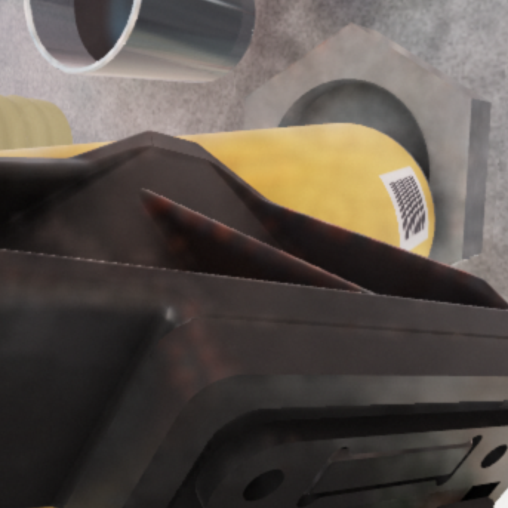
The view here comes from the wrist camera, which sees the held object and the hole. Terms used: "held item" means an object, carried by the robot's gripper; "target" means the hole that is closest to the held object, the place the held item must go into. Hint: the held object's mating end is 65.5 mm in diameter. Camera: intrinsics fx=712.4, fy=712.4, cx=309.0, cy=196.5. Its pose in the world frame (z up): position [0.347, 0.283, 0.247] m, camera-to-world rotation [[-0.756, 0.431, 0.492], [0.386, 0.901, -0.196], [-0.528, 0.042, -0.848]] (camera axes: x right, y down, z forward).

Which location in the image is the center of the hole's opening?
(343, 171)

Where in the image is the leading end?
(345, 215)

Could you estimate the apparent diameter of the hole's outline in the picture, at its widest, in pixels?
184 px

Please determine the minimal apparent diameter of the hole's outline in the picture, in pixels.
161 px

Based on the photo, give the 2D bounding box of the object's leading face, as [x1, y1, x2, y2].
[264, 124, 435, 305]

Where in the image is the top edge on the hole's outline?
(336, 79)

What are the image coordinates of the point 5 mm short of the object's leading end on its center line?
(340, 217)

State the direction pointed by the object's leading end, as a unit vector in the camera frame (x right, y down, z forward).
[0.41, -0.12, 0.91]

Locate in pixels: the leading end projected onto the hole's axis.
(335, 171)

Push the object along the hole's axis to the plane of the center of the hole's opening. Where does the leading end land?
(352, 214)

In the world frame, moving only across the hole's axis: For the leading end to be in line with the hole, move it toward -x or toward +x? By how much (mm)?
-x, 4 mm

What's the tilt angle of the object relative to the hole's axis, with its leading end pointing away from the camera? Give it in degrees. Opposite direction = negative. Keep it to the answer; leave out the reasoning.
7.3

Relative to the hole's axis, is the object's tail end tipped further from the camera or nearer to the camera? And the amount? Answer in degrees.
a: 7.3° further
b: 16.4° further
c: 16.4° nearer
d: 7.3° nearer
d

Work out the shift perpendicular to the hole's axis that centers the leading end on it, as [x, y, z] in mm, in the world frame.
[-3.5, -15.7, 0.0]

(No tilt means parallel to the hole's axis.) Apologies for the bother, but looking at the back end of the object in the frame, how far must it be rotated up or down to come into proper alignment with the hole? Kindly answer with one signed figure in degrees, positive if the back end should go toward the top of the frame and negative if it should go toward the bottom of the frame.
+5.2°

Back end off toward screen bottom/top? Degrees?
Toward screen bottom, 5.2°

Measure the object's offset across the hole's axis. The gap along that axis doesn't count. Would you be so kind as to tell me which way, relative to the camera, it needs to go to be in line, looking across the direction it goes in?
Away from the camera

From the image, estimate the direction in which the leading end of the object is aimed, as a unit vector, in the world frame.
[0.08, -0.13, -0.99]

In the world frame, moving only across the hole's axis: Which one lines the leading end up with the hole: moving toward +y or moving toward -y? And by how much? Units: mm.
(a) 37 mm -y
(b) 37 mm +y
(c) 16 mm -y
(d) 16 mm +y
c
